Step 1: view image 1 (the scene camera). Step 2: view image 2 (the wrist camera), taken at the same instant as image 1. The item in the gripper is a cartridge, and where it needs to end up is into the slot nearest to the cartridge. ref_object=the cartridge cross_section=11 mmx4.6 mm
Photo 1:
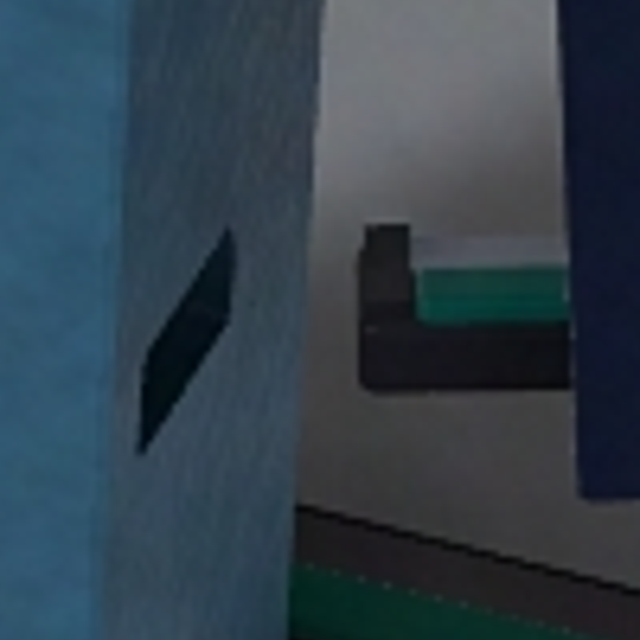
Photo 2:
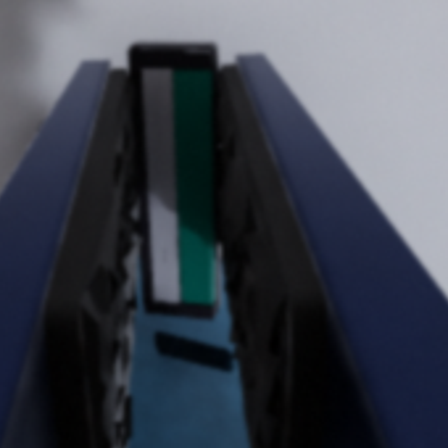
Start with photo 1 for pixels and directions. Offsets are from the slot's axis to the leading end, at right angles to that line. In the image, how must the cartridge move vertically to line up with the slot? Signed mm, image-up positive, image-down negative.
-3.1 mm
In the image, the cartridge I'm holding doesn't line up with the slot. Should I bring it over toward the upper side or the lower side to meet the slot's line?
lower
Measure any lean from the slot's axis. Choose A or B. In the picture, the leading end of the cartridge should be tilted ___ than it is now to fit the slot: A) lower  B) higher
B
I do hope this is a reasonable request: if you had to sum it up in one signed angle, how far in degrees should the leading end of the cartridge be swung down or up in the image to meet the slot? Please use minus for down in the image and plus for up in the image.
+15°
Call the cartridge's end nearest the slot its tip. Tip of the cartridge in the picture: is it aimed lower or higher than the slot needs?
lower
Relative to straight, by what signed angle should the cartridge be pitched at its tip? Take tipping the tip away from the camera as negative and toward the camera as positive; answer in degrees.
-14°
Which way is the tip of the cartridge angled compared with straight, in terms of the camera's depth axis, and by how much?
Toward the camera, 14°
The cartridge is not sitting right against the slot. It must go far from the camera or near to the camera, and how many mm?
Near to the camera, by 2.9 mm.
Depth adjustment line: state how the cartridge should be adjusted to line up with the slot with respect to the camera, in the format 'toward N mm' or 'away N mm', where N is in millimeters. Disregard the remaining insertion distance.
toward 2.9 mm
